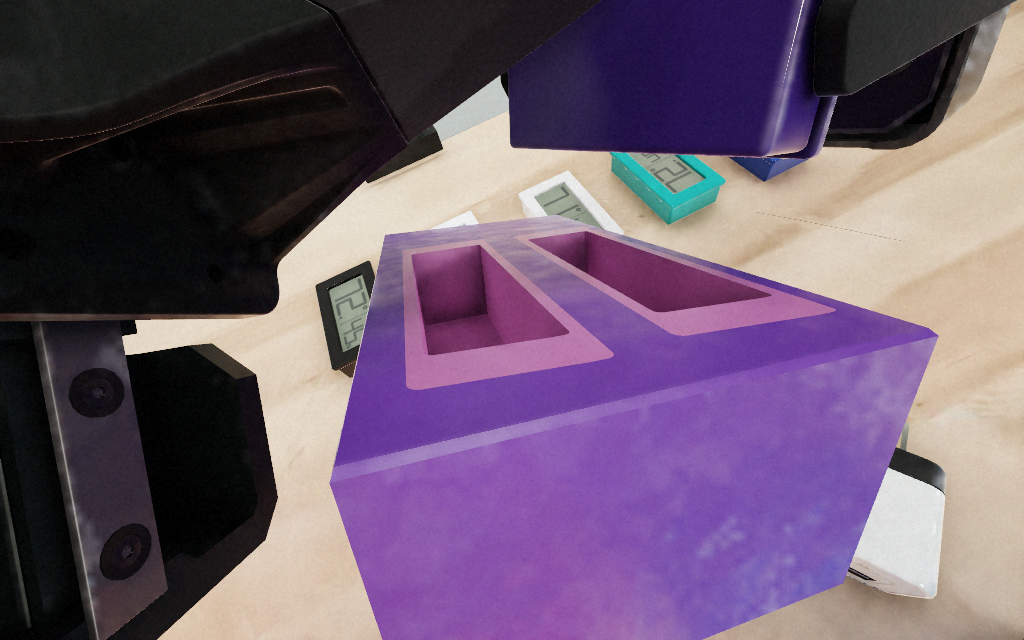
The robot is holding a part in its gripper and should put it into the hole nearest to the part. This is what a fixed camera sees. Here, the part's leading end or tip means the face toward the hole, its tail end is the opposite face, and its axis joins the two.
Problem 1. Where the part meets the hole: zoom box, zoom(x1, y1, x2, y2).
zoom(390, 0, 900, 510)
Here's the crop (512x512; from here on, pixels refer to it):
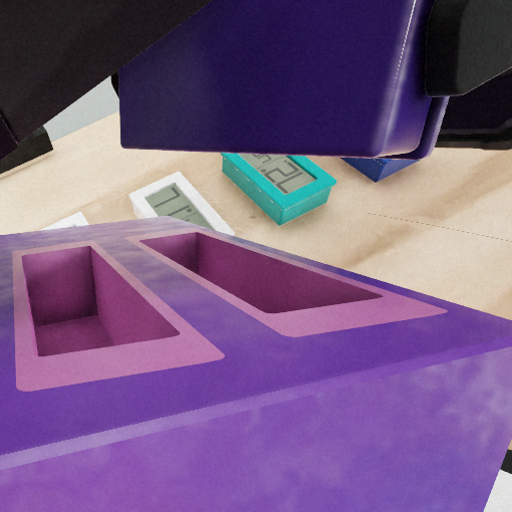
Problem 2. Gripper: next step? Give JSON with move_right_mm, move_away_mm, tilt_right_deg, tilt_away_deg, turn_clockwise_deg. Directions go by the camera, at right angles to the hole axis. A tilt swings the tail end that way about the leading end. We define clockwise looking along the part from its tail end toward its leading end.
{"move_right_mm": -2.4, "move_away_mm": -2.3, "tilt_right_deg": -3, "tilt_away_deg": 3, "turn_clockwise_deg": 20}
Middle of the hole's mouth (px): (221, 259)
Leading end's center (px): (237, 155)
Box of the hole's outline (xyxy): [136, 231, 386, 317]
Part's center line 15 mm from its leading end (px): (245, 60)
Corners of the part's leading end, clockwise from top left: (117, 153), (166, 150), (432, 159), (383, 167)
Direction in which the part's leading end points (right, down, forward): [0.03, 0.89, 0.45]
